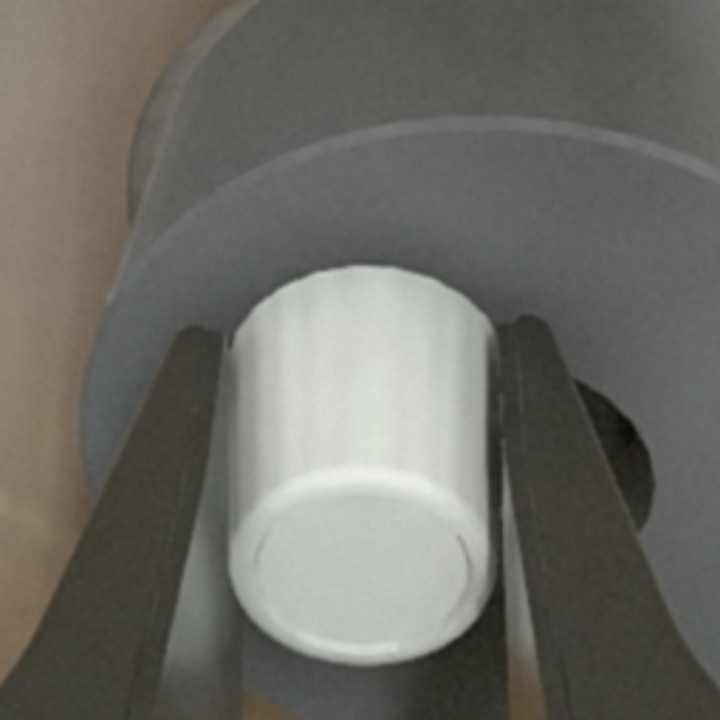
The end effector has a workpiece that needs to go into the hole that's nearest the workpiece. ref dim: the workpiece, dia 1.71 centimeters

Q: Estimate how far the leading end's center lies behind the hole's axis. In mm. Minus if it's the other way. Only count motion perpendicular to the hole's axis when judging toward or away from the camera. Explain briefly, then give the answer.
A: Leading end at (367, 374), hole at (497, 482)
Gap along the axis ≈ 2.0 mm
Pushed straight in, it lands at (370, 354)
Its miss has a component of 111.3 px toward the viewer
Scale that way ≈ 12.27 px/mm
Offset = 111.3 / 12.27 = 9.1 mm
=> -9.1

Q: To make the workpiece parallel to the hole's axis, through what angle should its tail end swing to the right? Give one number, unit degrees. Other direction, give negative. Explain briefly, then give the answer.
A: Leading end at (367, 374)
10 mm back along its center line: (364, 486)
If it were straight, that would be at (349, 485)
The difference has a component of 15.5 px to the right
At about 17.58 px/mm, that's 15.5 / 17.58 = 0.9 mm
Its tail end leans asin(0.9 / 10) = 5° that way, so its leading end points to the left
=> -5

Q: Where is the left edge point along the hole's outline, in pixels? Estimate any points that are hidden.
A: (342, 463)

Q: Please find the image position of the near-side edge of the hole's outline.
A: (515, 361)

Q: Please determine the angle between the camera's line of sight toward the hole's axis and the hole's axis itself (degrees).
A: 42

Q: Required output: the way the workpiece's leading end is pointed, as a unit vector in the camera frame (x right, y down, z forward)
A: [0.01, -0.56, 0.83]

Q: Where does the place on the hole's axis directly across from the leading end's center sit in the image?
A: (495, 503)

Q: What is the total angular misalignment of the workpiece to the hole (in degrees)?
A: 5
